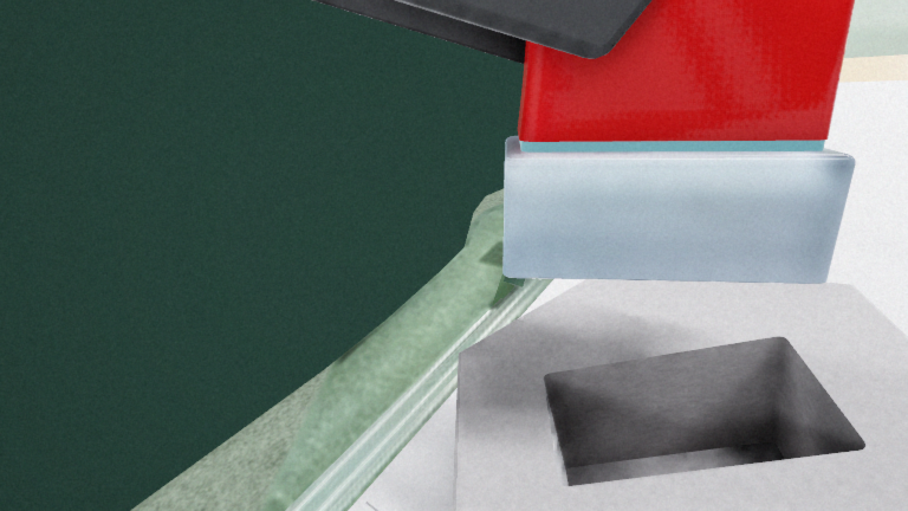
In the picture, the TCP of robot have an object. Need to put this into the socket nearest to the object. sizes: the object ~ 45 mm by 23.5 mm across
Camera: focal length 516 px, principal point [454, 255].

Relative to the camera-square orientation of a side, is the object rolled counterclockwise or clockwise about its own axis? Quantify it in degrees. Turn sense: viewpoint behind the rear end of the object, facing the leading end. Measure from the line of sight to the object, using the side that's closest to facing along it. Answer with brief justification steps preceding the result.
Across its leading end, its midline runs from [503, 251] to [787, 256]
Square to the camera, that would run from [508, 240] to [801, 269]
So it's rolled about 15° counterclockwise
Answer: 15° counterclockwise
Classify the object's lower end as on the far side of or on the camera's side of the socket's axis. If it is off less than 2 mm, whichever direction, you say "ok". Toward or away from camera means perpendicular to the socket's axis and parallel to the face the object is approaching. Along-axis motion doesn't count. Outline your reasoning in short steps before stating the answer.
Leading end at [641, 253], socket at [680, 405]
Gap along the axis ≈ 30.1 mm
Pushed straight in, it lands at [652, 381]
Its miss has a component of 23.2 px away from the camera
Scale that way ≈ 4.16 px/mm
Offset = 23.2 / 4.16 = 5.6 mm
Answer: Far side
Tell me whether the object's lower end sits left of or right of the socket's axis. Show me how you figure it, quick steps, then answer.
Leading end at [641, 253], socket at [680, 405]
Gap along the axis ≈ 30.1 mm
Pushed straight in, it lands at [652, 381]
Its miss has a component of 25.8 px left
Scale that way ≈ 5.75 px/mm
Offset = 25.8 / 5.75 = 4.5 mm
Answer: Left
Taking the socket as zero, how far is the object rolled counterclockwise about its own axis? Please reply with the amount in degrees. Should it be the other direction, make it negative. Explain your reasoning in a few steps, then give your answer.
Across its leading end, its midline runs from [503, 251] to [787, 256]
Matched to the socket, that would run from [503, 253] to [785, 254]
So it's rolled about 2° clockwise
Answer: -2
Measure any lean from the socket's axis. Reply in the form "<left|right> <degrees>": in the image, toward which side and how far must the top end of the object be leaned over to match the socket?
left 10
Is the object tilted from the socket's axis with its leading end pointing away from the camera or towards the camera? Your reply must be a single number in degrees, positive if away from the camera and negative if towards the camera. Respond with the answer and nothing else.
-16
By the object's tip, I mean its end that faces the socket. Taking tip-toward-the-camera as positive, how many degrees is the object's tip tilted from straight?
16 degrees
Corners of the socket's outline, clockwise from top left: [542, 374], [784, 335], [870, 448], [559, 487]
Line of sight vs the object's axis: 71°
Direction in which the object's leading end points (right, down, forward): [0.02, 0.94, 0.34]
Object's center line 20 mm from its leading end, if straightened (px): [631, 139]
